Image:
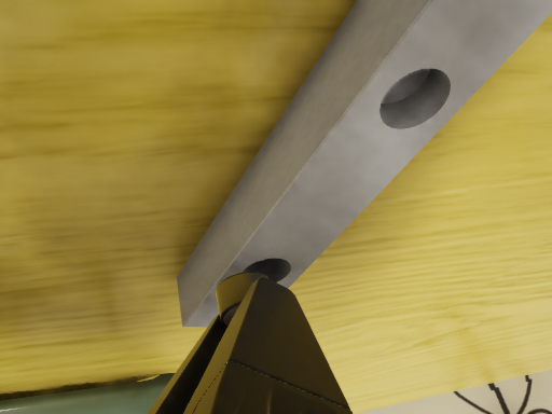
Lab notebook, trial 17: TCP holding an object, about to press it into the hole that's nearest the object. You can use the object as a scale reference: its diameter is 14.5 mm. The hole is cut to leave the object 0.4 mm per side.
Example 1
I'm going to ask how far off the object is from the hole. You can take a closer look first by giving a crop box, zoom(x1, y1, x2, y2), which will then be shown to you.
zoom(130, 160, 310, 340)
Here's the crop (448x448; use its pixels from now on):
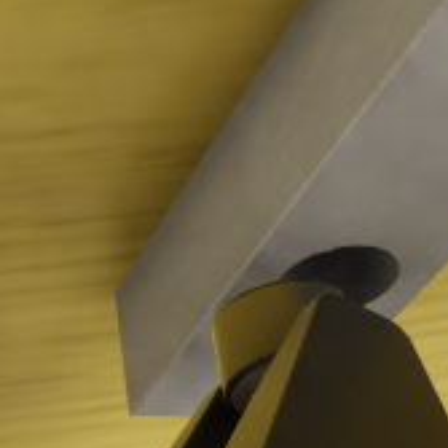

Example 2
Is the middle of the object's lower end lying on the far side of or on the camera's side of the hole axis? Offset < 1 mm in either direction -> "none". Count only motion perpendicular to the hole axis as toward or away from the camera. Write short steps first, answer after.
Leading end at [278, 313], hole at [337, 282]
Gap along the axis ≈ 8.1 mm
Pushed straight in, it lands at [265, 250]
Its miss has a component of 47.7 px towards the camera
Scale that way ≈ 4.49 px/mm
Offset = 47.7 / 4.49 = 10.6 mm
=> camera's side
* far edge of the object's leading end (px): [287, 344]
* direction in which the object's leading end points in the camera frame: [-0.24, -0.76, 0.61]
